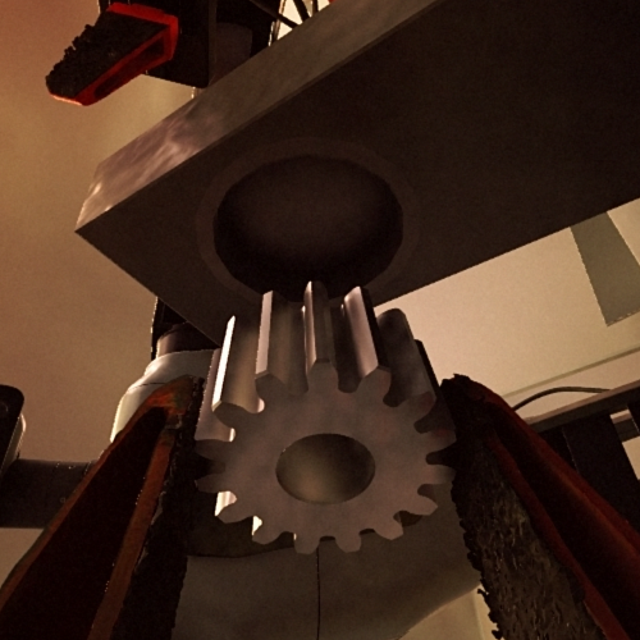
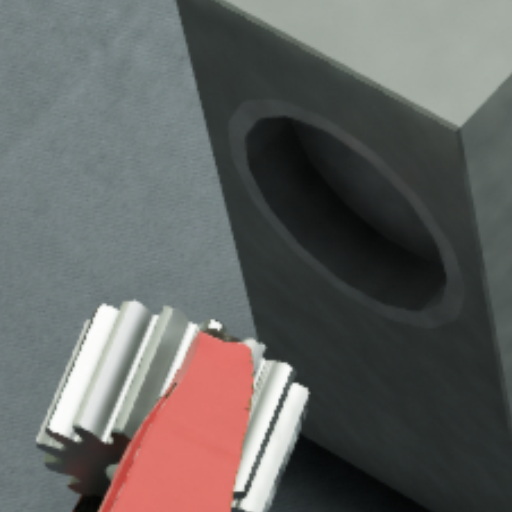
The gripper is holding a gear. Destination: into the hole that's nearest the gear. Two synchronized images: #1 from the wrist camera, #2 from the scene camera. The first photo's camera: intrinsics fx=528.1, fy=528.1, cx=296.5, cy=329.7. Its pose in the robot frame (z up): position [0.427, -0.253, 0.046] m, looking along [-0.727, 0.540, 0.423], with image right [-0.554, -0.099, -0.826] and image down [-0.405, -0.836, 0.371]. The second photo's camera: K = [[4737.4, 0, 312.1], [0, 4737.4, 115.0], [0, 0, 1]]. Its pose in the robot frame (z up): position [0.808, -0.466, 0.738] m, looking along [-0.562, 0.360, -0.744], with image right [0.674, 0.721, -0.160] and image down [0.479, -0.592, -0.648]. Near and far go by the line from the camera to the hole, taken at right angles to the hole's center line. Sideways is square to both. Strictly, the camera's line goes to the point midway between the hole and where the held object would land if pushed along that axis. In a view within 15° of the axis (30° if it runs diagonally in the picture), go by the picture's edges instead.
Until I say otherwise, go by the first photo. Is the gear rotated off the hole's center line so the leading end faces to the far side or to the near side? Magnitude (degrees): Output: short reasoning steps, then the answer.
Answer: If it were straight, the gear would be seen about 56° from end-on
It's seen about 36° from end-on
Its tail end leans 56 - 36 = 20° to the near side, so its leading end points to the far side
So: Far side, 20°
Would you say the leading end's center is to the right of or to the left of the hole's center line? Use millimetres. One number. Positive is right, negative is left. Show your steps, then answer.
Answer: Leading end at (318,375), hole at (308,238)
Gap along the axis ≈ 40.1 mm
Pushed straight in, it lands at (310,240)
Its miss has a component of 1.5 px right
Scale that way ≈ 4.07 px/mm
Offset = 1.5 / 4.07 = 0.4 mm
So: 0.4
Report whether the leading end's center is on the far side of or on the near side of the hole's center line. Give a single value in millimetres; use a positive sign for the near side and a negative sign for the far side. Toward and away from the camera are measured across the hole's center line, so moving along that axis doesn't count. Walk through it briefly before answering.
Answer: The first photo: leading end at (318,375), hole at (308,238)
The second photo: leading end at (199,361), hole at (344,214)
Let g be the gap along the axis, d the offset away from the first photo's camera, and s the offset to the right in the first photo
s ≈ 0.4 mm
In the first photo it looks 27.0 mm out along the axis: 0.66 g + 0.75 d = 27.0
In the second photo it looks 36.5 mm out along the axis: 0.91 g + 0.02 d + 0.42 s = 36.5
Solving: g = 39.9 mm, d = 0.9 mm
So: -0.9
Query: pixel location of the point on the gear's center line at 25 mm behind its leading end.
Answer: (325,469)
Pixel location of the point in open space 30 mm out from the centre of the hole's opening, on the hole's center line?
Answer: (314,334)
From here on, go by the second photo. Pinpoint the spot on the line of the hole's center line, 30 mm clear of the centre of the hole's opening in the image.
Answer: (238,325)
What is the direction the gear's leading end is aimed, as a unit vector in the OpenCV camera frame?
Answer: [0.34, -0.84, 0.42]
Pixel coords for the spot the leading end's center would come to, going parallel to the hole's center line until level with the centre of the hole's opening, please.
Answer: (341,212)
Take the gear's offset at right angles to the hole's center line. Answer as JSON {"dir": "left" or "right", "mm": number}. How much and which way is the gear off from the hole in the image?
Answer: {"dir": "left", "mm": 0.7}
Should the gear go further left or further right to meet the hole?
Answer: right
